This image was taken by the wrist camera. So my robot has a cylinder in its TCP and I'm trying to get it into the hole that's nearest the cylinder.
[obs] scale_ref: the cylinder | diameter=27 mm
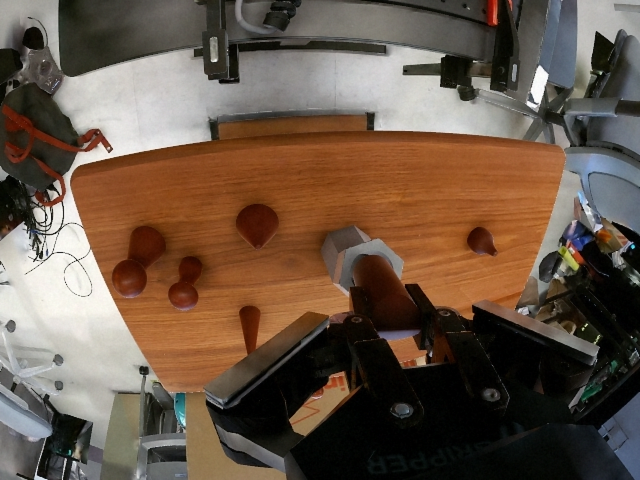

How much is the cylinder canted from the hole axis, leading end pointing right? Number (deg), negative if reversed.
3
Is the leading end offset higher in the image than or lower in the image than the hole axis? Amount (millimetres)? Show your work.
Leading end at (372, 273), hole at (372, 272)
Gap along the axis ≈ 11.5 mm
Pushed straight in, it lands at (368, 273)
Its miss has a component of 1.2 px down in the image
Scale that way ≈ 1.38 px/mm
Offset = 1.2 / 1.38 = 0.9 mm
Answer: Lower, 0.9 mm
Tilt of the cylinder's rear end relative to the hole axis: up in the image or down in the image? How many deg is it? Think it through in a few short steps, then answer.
Leading end at (372, 273)
50 mm back along its center line: (386, 306)
If it were straight, that would be at (393, 271)
The difference has a component of 34.7 px down in the image
At about 1.89 px/mm, that's 34.7 / 1.89 = 18.4 mm
Its rear end leans asin(18.4 / 50) = 22° that way, so its leading end points up in the image
Answer: Down, 22°
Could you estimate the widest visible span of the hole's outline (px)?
45 px
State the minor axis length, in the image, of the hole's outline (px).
43 px
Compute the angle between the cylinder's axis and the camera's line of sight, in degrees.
23°
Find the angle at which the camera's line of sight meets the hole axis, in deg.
13°
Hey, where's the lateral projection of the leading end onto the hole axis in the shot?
(376, 272)
